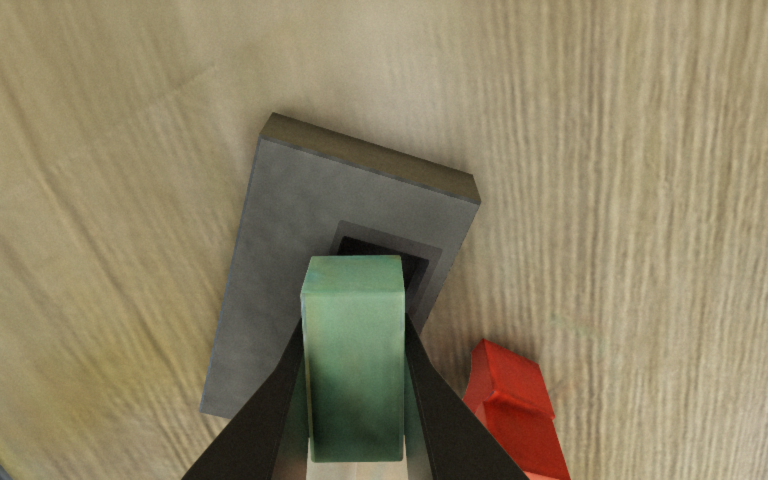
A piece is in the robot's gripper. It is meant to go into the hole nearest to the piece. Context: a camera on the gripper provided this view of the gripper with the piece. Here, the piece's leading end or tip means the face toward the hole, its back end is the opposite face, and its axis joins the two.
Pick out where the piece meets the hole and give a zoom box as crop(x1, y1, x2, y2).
crop(250, 130, 520, 400)
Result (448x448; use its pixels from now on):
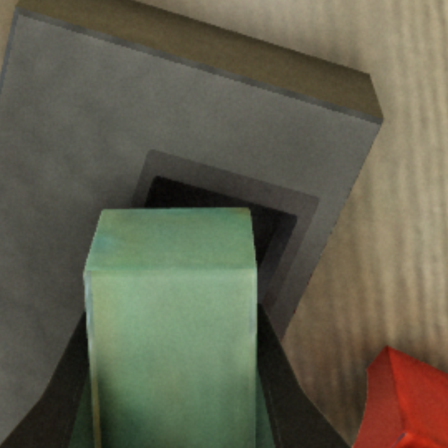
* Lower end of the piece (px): (179, 341)
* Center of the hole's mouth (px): (183, 310)
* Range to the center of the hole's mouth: 20.0 cm
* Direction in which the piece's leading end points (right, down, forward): [-0.01, -0.33, 0.94]
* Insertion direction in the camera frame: [0.01, -0.50, 0.86]
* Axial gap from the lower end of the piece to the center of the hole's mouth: 0.009 m
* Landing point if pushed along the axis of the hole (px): (181, 314)

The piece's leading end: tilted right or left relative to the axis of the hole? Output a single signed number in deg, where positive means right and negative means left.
0

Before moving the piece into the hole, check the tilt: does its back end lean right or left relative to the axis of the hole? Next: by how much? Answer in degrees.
0 degrees

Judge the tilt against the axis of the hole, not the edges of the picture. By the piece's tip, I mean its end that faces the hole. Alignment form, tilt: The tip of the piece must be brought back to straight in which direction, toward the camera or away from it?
The tip must be brought back 11° toward the camera.

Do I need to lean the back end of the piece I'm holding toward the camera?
No.

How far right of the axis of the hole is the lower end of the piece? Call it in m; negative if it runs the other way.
0.000

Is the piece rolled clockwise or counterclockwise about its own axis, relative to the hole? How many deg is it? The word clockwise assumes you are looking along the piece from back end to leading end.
18 degrees counterclockwise

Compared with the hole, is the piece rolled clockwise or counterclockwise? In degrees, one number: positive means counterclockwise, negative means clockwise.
18
